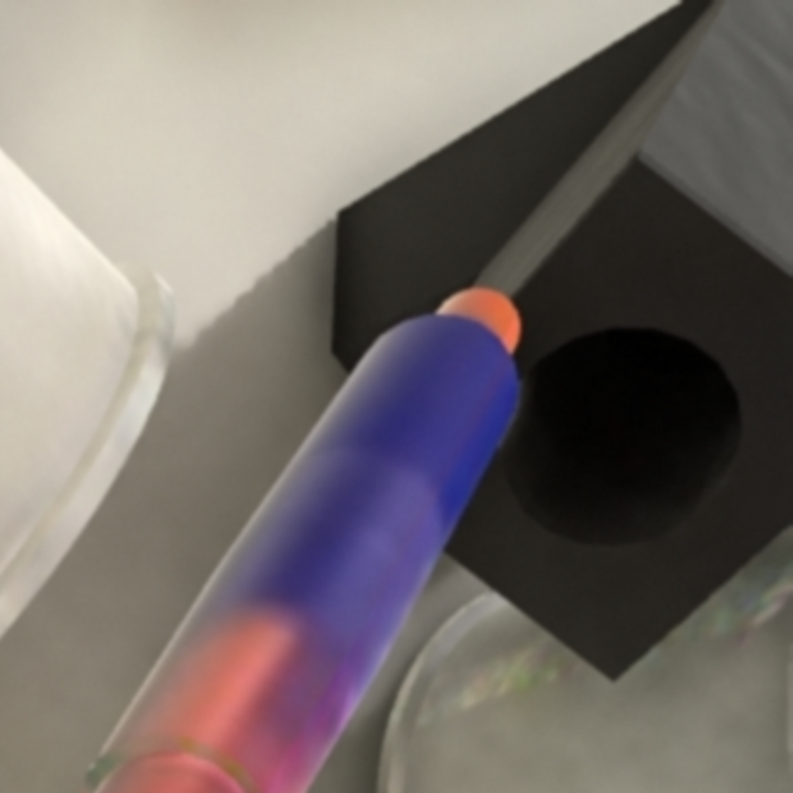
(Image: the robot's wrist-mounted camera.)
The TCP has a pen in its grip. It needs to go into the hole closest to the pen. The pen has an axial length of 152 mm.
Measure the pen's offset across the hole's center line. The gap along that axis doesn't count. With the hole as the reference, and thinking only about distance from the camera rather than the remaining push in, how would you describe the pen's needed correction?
Further from the camera
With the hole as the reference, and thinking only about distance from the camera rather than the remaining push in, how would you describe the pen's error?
Closer to the camera than the target
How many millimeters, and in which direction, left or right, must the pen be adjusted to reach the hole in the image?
12 mm, right
